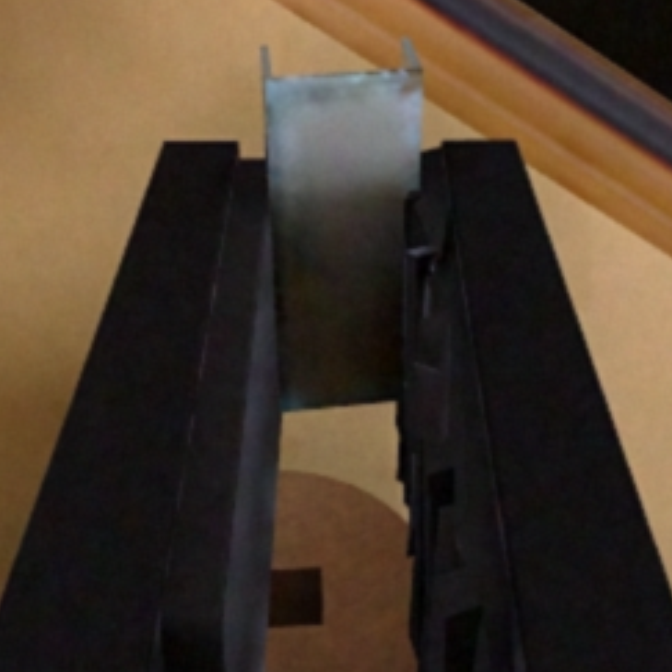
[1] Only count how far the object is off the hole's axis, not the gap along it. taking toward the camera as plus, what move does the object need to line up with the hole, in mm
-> +2 mm
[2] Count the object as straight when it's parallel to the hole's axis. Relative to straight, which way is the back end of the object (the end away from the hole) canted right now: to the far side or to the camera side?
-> Camera side
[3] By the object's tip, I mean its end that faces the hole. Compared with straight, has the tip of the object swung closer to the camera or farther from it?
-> farther
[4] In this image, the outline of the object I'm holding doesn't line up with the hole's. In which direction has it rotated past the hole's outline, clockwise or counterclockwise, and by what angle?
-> Counterclockwise, 4°.
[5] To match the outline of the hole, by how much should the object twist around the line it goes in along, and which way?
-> Clockwise, 4°.
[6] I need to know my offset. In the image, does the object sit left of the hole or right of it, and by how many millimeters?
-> Right of it, 9 mm
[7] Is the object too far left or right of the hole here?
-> right
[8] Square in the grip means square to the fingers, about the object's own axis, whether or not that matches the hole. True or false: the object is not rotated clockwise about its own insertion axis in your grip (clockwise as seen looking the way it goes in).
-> True
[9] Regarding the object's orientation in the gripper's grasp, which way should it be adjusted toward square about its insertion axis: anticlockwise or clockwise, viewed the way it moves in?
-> Clockwise
